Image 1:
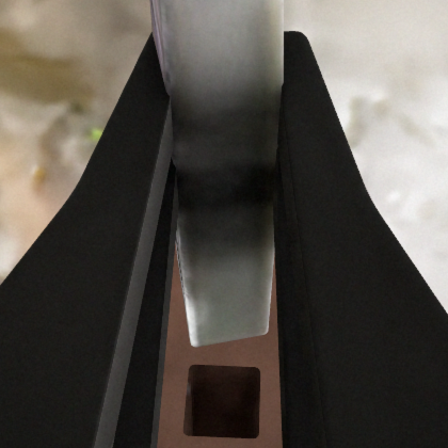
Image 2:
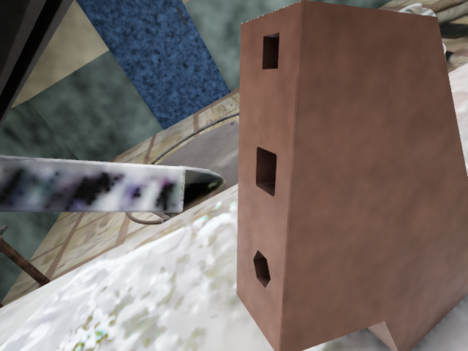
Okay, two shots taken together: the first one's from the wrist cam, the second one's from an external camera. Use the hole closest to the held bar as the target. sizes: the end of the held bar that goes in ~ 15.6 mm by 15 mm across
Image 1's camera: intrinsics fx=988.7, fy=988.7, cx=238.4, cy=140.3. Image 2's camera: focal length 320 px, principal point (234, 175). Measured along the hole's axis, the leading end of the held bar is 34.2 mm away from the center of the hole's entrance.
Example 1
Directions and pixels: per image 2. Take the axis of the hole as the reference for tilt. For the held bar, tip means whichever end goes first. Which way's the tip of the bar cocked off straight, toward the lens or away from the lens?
Away
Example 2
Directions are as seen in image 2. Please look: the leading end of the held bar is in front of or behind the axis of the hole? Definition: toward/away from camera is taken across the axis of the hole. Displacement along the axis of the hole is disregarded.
behind
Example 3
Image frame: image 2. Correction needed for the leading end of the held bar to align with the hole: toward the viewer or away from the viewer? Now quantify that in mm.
0.9 mm toward
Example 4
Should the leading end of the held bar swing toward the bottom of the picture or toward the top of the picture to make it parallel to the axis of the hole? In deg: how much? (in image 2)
8 degrees up
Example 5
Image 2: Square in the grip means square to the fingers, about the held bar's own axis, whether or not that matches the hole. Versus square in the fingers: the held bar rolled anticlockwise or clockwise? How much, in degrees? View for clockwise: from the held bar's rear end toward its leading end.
12 degrees anticlockwise
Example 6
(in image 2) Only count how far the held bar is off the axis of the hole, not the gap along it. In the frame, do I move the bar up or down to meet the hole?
up
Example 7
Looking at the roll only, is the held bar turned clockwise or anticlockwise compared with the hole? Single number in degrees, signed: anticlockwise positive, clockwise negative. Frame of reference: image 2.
+13
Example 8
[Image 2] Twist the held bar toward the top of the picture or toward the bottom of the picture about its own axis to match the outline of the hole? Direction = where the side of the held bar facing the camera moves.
down
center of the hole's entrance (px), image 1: (222, 400)
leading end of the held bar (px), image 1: (223, 305)
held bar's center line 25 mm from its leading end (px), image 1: (221, 248)
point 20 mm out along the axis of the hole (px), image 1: (222, 355)
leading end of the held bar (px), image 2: (179, 188)
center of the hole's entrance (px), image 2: (265, 171)
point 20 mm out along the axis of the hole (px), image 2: (217, 176)
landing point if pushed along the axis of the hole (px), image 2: (265, 178)
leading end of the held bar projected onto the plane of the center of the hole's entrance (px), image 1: (223, 387)
